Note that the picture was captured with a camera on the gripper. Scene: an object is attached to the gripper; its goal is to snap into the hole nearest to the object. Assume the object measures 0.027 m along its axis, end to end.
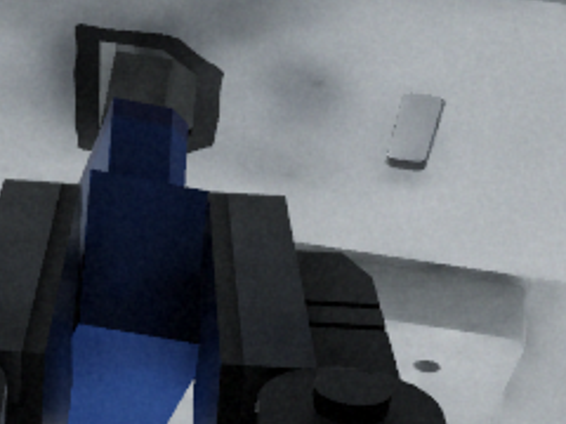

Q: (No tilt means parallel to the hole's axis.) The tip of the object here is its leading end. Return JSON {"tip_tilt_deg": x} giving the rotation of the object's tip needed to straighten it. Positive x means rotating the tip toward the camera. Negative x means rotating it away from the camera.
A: {"tip_tilt_deg": 4}
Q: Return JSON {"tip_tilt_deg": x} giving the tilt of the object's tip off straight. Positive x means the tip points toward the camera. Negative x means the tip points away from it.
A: {"tip_tilt_deg": -4}
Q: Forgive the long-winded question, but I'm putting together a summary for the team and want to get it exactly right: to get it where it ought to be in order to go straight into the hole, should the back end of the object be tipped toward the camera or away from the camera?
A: Away
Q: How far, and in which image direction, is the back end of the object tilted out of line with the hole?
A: 6° to the right
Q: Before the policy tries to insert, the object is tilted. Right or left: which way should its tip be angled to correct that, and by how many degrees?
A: Right, 6 degrees
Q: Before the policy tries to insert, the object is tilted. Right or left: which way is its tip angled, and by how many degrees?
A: Left, 6 degrees
